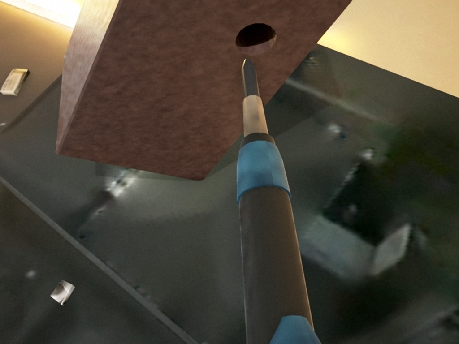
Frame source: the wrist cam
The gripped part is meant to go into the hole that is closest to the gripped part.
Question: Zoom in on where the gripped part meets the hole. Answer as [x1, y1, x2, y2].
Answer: [140, 0, 360, 220]
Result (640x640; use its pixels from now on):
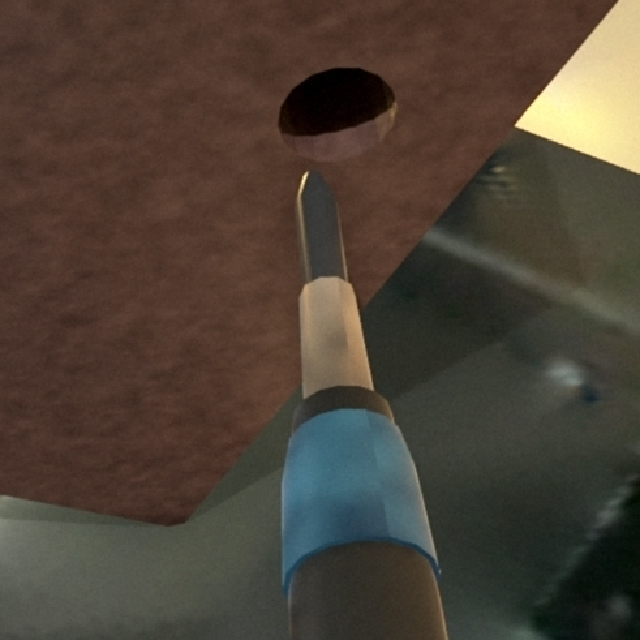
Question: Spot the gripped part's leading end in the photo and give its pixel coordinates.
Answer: [312, 176]
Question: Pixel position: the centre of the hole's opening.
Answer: [337, 116]
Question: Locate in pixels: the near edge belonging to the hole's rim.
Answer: [327, 69]
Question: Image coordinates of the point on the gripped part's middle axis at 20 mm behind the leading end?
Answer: [330, 330]
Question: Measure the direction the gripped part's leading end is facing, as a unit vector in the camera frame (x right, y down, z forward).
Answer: [-0.05, -0.78, 0.62]
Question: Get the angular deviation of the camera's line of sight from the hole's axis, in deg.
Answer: 42°
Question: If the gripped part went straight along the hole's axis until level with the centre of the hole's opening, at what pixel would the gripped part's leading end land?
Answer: [298, 110]
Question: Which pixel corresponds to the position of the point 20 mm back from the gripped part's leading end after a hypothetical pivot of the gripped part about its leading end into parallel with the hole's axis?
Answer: [347, 340]
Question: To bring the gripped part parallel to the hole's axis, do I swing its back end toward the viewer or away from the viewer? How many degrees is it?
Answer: away, 5°
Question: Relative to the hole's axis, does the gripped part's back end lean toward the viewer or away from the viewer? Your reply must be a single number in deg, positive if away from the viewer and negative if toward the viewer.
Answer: -5
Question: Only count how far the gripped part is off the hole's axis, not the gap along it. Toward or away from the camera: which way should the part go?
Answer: Away from the camera
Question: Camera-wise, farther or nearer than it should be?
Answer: Nearer
